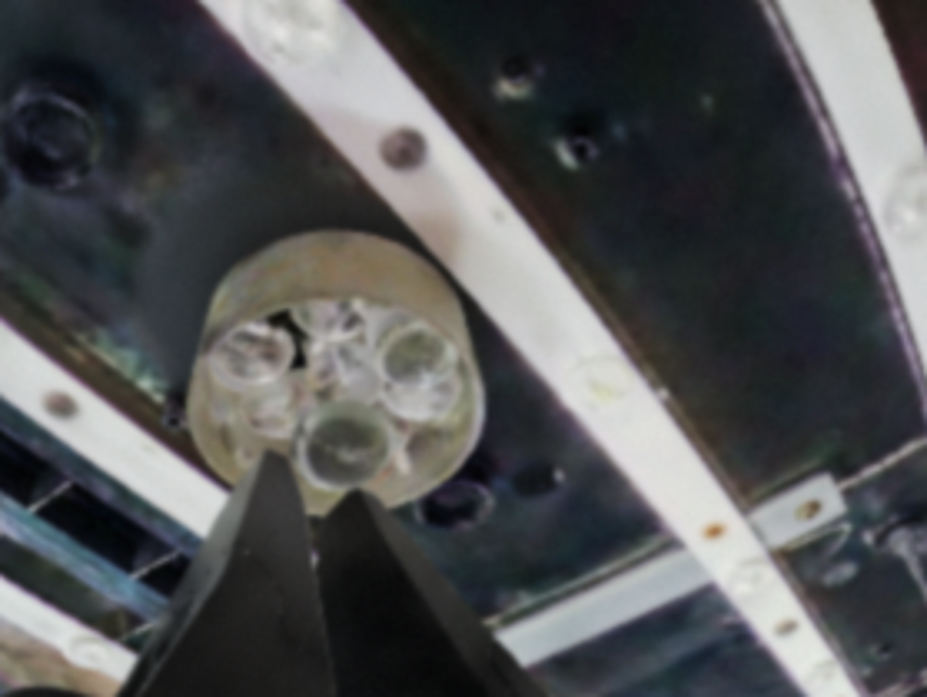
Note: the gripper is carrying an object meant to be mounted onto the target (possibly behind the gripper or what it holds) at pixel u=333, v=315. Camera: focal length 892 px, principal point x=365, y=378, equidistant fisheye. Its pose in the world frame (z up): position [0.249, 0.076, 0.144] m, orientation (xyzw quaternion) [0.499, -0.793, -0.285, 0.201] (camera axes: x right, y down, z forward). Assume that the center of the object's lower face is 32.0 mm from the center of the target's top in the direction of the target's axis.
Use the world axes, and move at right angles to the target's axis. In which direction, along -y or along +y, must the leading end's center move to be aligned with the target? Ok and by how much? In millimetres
+y, 0.8 mm
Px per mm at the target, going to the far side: 4.5
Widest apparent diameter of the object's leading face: 104 px
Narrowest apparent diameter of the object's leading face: 85 px
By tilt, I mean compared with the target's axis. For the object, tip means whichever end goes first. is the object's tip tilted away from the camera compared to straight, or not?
yes
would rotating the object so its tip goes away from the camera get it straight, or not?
no
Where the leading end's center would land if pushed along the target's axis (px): x=338, y=315
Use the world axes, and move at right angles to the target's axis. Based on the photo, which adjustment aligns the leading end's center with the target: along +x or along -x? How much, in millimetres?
+x, 0.4 mm
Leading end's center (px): x=340, y=442
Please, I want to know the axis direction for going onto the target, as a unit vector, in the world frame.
[0.00, 0.00, -1.00]
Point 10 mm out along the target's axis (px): x=333, y=350
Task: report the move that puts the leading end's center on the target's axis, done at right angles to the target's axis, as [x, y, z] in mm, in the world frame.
[0.4, 0.8, 0.0]
